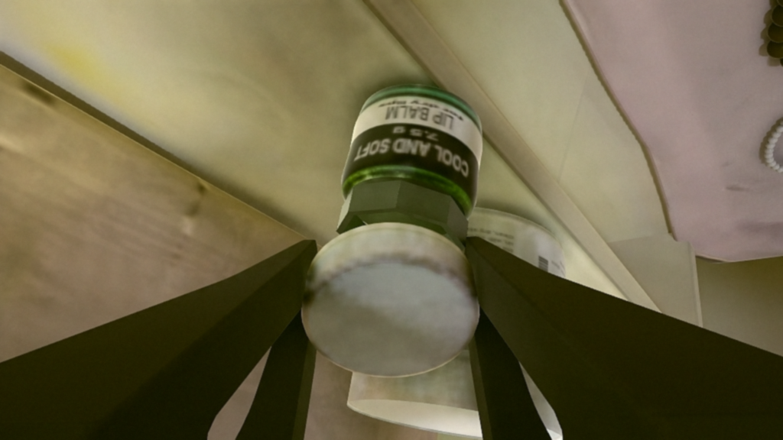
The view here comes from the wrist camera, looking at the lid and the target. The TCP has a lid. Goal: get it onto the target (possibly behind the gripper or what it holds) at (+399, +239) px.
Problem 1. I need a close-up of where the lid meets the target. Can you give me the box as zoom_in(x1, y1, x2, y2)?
zoom_in(270, 160, 510, 400)
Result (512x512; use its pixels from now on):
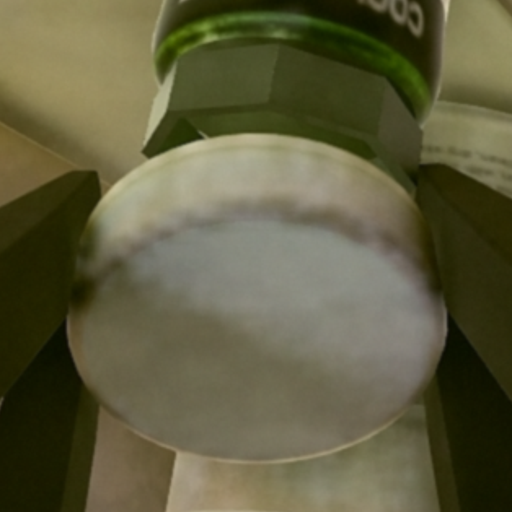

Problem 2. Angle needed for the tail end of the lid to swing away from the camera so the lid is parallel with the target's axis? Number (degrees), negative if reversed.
+27

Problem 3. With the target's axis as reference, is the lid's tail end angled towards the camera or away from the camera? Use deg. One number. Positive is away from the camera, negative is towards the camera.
-27

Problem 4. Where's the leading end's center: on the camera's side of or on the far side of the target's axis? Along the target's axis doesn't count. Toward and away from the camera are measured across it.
Camera's side

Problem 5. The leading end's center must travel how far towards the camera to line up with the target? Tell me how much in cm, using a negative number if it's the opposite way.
-0.4
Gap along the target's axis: 1.2 cm
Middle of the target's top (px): [276, 169]
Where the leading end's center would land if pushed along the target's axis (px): [279, 153]
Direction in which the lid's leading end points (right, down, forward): [0.00, -0.60, 0.80]
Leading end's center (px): [256, 274]

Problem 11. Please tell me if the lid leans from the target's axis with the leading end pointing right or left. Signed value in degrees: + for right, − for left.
-7
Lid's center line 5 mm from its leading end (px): [256, 315]
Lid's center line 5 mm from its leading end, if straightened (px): [246, 327]
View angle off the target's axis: 66°
